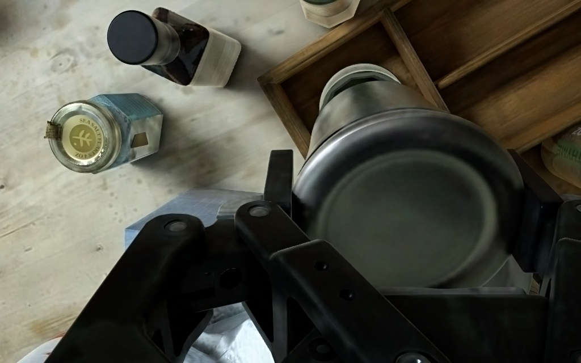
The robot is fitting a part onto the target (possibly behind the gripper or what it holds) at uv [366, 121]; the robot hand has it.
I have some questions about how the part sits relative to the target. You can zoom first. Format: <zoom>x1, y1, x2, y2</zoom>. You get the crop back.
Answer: <zoom>220, 0, 500, 280</zoom>
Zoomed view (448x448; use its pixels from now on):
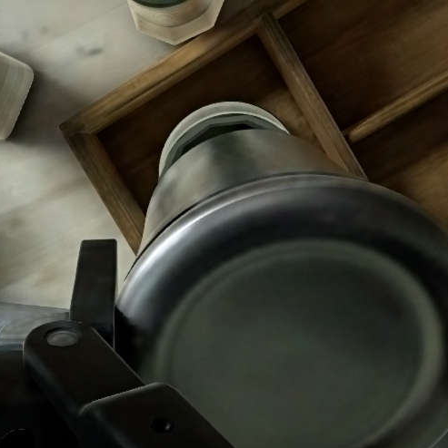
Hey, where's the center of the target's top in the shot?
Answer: x=234, y=193
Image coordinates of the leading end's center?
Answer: x=248, y=228
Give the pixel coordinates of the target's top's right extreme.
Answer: x=313, y=194
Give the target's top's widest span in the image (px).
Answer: 156 px
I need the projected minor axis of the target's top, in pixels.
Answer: 152 px
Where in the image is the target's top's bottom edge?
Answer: x=232, y=269
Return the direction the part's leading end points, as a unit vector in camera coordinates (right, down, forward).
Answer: [0.01, -0.45, 0.90]
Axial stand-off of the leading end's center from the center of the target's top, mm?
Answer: Unclear from nearly end-on: probably 31 to 55 mm. A side view would help.
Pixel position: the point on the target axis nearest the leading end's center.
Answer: x=237, y=202
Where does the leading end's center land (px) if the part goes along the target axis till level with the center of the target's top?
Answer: x=243, y=215
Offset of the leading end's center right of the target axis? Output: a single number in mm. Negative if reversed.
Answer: 2.7
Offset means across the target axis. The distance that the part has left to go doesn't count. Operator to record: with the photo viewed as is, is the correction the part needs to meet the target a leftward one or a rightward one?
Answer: Leftward
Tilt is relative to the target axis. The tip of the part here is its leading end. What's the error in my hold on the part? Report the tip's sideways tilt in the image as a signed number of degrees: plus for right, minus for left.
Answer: -7°
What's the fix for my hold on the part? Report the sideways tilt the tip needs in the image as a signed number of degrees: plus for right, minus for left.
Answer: 7°
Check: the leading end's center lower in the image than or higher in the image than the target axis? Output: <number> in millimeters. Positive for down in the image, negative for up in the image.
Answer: 6.2
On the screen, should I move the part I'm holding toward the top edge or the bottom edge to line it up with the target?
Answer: top
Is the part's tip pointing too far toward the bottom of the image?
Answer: No
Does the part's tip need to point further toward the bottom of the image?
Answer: Yes
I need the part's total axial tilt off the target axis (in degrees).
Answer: 18°
